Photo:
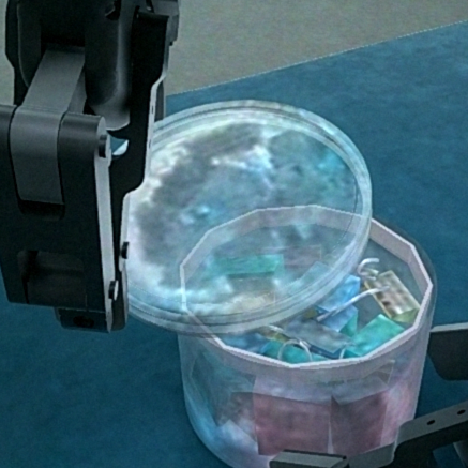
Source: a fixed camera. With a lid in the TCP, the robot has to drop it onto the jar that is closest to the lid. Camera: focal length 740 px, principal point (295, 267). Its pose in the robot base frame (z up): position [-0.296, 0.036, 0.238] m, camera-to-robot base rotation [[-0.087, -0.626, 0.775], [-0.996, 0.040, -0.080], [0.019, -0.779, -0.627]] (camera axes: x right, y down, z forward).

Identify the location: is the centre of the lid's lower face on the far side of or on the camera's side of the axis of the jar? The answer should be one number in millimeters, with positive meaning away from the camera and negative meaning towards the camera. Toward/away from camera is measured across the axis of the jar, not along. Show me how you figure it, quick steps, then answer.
Leading end at (230, 218), jar at (304, 275)
Gap along the axis ≈ 19.9 mm
Pushed straight on, it lands at (232, 261)
Its miss has a component of 14.1 px away from the camera
Scale that way ≈ 1.68 px/mm
Offset = 14.1 / 1.68 = 8.4 mm
=> 8.4
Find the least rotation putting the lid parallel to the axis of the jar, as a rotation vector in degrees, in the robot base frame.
[8, 13, 0]
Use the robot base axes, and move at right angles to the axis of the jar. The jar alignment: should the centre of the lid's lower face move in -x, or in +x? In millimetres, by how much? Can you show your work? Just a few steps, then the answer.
Move right ≈ 26.9 mm, along [-0.06, -1.00, 0.00]
Move away from the camera ≈ -8.4 mm, along [1.00, -0.06, 0.00]
x: 26.9 × -0.06 + -8.4 × 1.0 = -10.0 mm
=> 10.0 mm -x
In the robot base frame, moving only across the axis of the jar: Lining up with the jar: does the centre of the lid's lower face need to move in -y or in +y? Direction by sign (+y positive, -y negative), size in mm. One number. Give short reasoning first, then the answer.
Move right ≈ 26.9 mm, along [-0.06, -1.00, 0.00]
Move away from the camera ≈ -8.4 mm, along [1.00, -0.06, 0.00]
y: 26.9 × -1.0 + -8.4 × -0.06 = -26.4 mm
=> -26.4
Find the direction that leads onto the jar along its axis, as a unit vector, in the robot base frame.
[0.00, 0.00, -1.00]
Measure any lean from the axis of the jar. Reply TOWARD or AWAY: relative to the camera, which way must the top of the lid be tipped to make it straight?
AWAY
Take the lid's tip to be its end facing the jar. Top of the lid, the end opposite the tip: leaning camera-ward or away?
Camera-ward
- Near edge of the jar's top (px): (310, 367)
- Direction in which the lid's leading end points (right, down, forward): [0.10, 0.61, 0.79]
